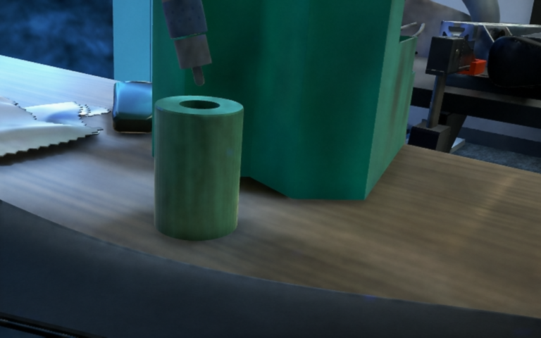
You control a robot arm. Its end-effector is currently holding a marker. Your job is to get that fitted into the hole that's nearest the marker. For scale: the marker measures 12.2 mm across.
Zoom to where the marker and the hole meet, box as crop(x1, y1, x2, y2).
crop(120, 0, 270, 150)
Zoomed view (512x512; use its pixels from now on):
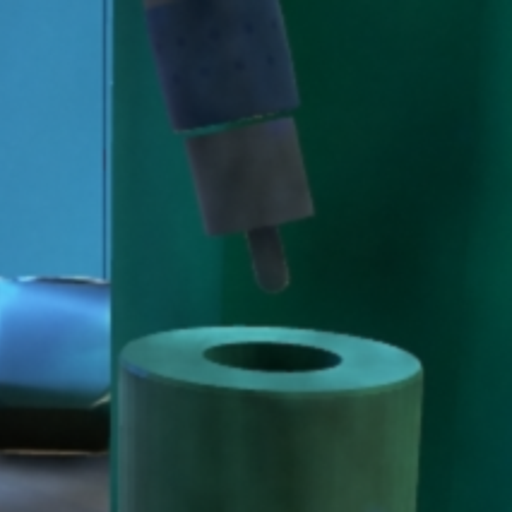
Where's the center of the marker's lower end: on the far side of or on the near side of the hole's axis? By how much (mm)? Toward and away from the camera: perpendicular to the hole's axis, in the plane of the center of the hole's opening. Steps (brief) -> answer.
Lower end at (276, 292), hole at (272, 356)
Gap along the axis ≈ 6.5 mm
Pushed straight in, it lands at (273, 360)
Its miss has a component of 3.6 px to the near side
Scale that way ≈ 2.22 px/mm
Offset = 3.6 / 2.22 = 1.6 mm
So: 1.6 mm to the near side
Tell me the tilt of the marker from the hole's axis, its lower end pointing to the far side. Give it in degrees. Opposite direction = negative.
-5
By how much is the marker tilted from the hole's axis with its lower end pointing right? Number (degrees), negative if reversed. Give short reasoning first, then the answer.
Lower end at (276, 292)
20 mm back along its center line: (227, 77)
If it were straight, that would be at (282, 74)
The difference has a component of 55.6 px left
At about 11.05 px/mm, that's 55.6 / 11.05 = 5.0 mm
Its back end leans asin(5.0 / 20) = 14° that way, so its lower end points right
So: 14
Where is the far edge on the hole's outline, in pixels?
(273, 342)
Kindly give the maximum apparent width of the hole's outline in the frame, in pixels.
140
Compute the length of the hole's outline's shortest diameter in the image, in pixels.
30
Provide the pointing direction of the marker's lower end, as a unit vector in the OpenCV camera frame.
[0.19, 0.95, 0.25]
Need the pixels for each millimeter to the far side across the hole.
2.2
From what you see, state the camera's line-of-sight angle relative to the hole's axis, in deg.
78
